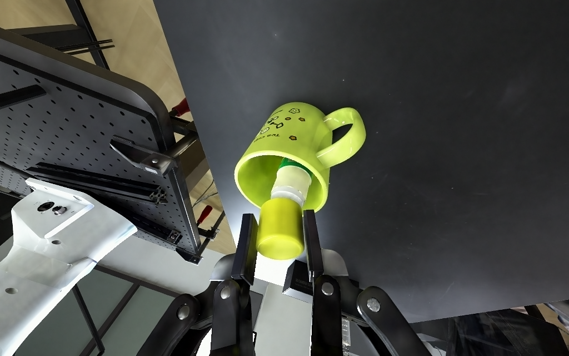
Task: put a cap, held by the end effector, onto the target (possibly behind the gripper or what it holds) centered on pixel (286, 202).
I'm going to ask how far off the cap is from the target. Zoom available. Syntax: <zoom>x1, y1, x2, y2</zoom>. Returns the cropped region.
<zoom>230, 160, 330, 260</zoom>
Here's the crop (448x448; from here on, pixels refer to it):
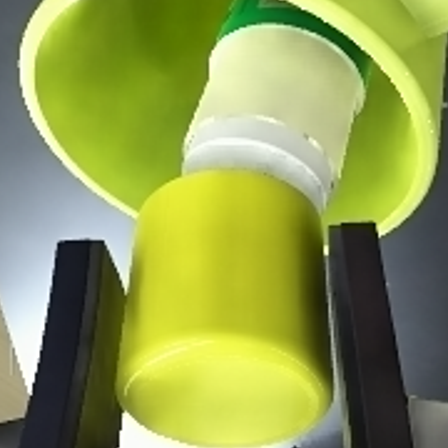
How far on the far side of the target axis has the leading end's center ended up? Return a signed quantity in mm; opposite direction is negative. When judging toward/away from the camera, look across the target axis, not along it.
5.3
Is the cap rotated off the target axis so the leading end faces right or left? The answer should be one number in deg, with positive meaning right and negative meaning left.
-13
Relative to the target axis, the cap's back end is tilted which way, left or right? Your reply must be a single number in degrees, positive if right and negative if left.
13
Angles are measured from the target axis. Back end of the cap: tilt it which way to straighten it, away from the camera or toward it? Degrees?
Away from the camera, 7°
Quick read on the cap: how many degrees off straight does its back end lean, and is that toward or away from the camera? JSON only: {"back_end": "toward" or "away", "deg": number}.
{"back_end": "toward", "deg": 7}
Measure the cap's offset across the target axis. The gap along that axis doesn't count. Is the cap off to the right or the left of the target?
It's off to the left.
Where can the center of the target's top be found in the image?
[252, 192]
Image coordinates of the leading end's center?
[229, 231]
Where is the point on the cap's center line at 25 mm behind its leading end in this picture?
[225, 373]
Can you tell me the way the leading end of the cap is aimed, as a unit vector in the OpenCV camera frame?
[0.01, -0.65, 0.76]
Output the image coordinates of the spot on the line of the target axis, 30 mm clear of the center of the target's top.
[200, 363]
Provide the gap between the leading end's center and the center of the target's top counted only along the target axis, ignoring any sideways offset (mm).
5.1 mm
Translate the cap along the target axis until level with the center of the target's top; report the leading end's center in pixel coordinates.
[237, 206]
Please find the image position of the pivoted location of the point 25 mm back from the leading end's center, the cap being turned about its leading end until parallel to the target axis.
[184, 375]
